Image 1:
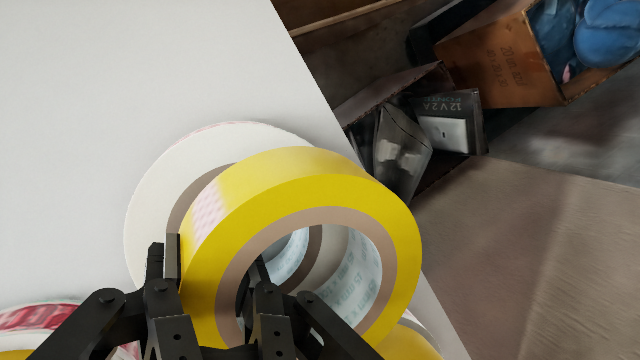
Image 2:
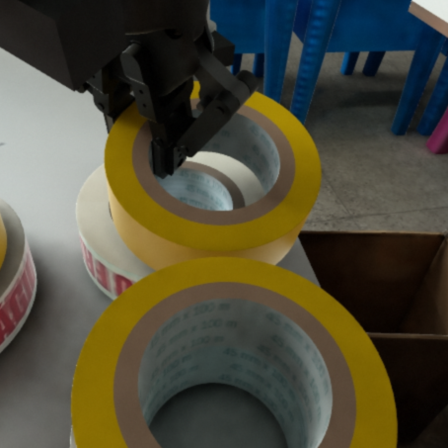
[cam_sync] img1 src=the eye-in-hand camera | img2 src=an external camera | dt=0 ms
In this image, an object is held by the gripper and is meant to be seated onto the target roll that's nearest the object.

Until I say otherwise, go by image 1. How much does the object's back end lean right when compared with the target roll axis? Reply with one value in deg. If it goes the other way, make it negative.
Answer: +2

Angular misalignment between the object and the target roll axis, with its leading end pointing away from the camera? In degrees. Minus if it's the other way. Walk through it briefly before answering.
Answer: If it were straight, the object would be seen about 24° from end-on
It's seen about 37° from end-on
Its back end leans 37 - 24 = 13° away from the camera, so its leading end points toward the camera
Final answer: -13

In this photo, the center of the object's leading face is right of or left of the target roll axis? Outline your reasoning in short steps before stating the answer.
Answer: Leading end at (289, 249), target roll at (248, 237)
Gap along the axis ≈ 16.0 mm
Pushed straight on, it lands at (284, 239)
Its miss has a component of 32.8 px right
Scale that way ≈ 1.63 px/mm
Offset = 32.8 / 1.63 = 20.1 mm
Final answer: right

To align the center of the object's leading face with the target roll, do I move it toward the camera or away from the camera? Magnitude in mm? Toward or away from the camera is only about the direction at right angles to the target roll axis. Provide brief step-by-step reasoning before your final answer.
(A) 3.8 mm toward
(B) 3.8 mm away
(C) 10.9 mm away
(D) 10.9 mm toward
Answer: Image 1: leading end at (289, 249), target roll at (248, 237)
Image 2: leading end at (207, 196), target roll at (177, 201)
Let g be the gap along the axis, d the offset away from image 1's camera, and s the offset to the right in image 1
s ≈ 20.2 mm
In image 1 it looks 13.3 mm out along the axis: 0.34 g + 0.93 d - 0.11 s = 13.3
In image 2 it looks 4.1 mm out along the axis: 0.74 g - 0.67 d - 0.02 s = 4.1
Solving: g = 15.9 mm, d = 10.9 mm
Final answer: D
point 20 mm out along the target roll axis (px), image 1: (251, 249)
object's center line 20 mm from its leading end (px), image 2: (210, 178)
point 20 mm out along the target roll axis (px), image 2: (178, 179)
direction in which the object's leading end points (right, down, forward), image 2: [-0.10, 0.54, 0.84]
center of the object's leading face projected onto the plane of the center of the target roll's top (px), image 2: (206, 214)

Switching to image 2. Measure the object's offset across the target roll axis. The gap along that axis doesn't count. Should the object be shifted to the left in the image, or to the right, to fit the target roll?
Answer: It should be shifted to the left.

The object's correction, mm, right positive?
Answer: -20.2 mm
